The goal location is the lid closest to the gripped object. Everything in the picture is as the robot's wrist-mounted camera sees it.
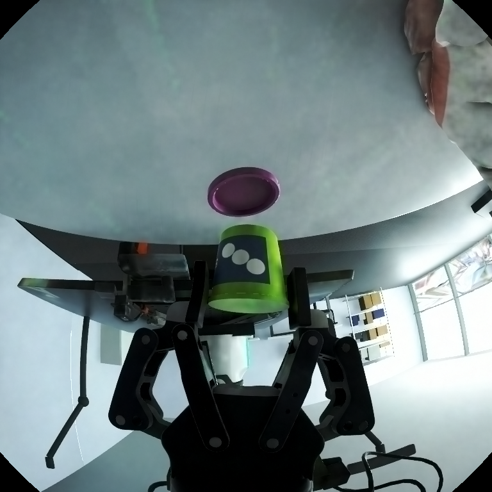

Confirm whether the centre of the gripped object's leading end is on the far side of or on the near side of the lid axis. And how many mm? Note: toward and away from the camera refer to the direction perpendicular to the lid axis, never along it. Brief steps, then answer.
Leading end at [248, 238], lid at [244, 198]
Gap along the axis ≈ 26.4 mm
Pushed straight in, it lands at [244, 206]
Its miss has a component of 8.1 px to the far side
Scale that way ≈ 0.85 px/mm
Offset = 8.1 / 0.85 = 9.5 mm
Answer: far side, 9.5 mm
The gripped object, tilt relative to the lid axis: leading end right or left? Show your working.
Leading end at [248, 238]
30 mm back along its center line: [246, 281]
If it were straight, that would be at [253, 280]
The difference has a component of 7.1 px left
At about 1.63 px/mm, that's 7.1 / 1.63 = 4.4 mm
Its rear end leans asin(4.4 / 30) = 8° that way, so its leading end points right
Answer: right
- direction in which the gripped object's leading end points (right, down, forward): [0.04, -0.89, 0.45]
